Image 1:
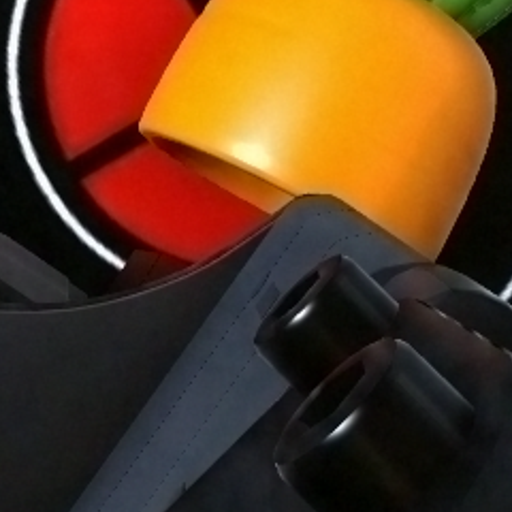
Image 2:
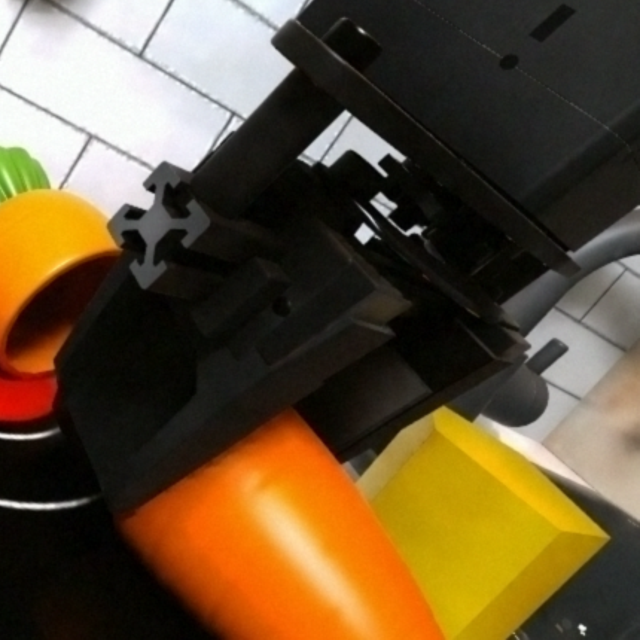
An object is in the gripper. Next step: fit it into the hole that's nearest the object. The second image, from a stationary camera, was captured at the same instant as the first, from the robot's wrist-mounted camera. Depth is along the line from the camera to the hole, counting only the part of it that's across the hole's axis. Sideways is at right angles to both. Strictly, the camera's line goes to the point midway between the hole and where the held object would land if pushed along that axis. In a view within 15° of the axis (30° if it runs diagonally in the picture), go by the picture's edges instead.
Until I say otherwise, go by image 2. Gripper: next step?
Swing the object's tail end 4.0° left and 10.2° farther from the camera, pivoting on its leading end. Move the object 4.3 mm closer to the camera. Then slide it straight in.
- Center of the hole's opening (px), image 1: (279, 204)
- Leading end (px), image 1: (250, 325)
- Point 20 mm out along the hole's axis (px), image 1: (198, 358)
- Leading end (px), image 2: (120, 373)
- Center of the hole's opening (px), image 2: (76, 316)
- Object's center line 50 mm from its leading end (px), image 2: (323, 603)
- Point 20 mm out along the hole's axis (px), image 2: (133, 391)
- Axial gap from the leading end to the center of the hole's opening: 13.9 mm
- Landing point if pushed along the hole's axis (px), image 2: (83, 323)
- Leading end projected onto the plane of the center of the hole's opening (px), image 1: (305, 219)

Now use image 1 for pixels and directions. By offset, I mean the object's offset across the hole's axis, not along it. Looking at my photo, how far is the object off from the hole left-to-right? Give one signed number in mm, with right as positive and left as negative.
+3.5 mm
